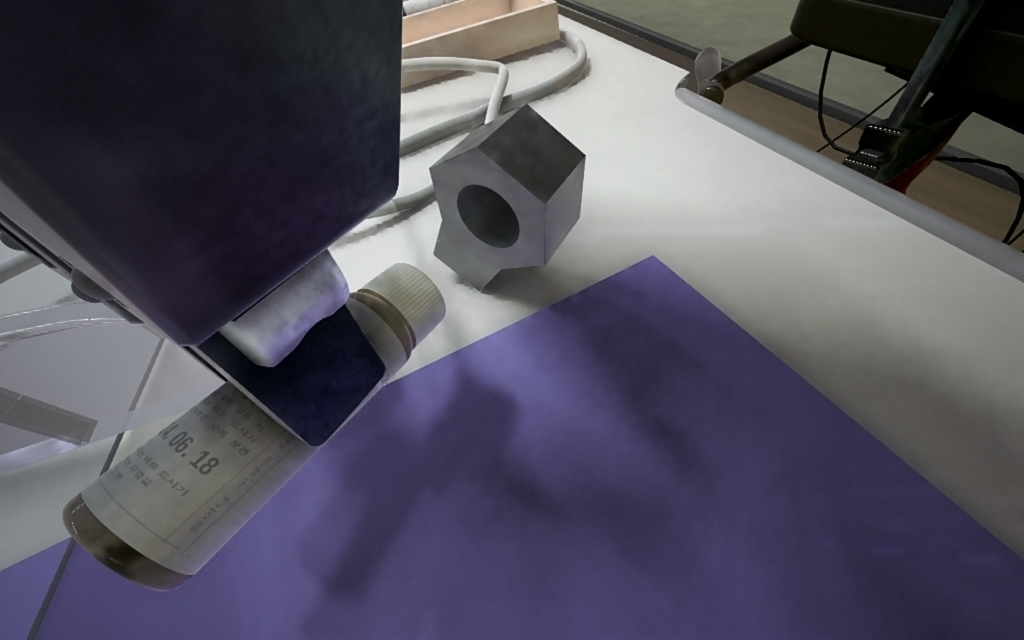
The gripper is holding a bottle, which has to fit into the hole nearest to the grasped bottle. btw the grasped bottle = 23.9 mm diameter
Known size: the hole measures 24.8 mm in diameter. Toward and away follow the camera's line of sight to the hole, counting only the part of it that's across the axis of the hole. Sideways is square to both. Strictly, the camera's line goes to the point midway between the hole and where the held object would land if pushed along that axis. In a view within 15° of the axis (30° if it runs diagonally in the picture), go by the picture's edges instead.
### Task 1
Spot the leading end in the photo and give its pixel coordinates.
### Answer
(418, 292)
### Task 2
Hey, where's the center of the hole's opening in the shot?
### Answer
(487, 218)
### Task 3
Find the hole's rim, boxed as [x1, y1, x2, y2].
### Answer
[457, 184, 519, 247]
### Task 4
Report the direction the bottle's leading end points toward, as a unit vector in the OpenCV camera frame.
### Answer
[0.53, -0.62, 0.58]
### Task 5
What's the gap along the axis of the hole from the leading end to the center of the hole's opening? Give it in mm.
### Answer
36.9 mm
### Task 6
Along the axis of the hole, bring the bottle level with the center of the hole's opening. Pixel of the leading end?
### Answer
(486, 218)
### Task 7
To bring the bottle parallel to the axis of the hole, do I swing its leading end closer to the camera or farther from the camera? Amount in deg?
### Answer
5 degrees closer
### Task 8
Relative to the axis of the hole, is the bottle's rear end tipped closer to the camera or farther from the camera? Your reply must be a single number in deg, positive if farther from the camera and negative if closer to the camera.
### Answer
-5
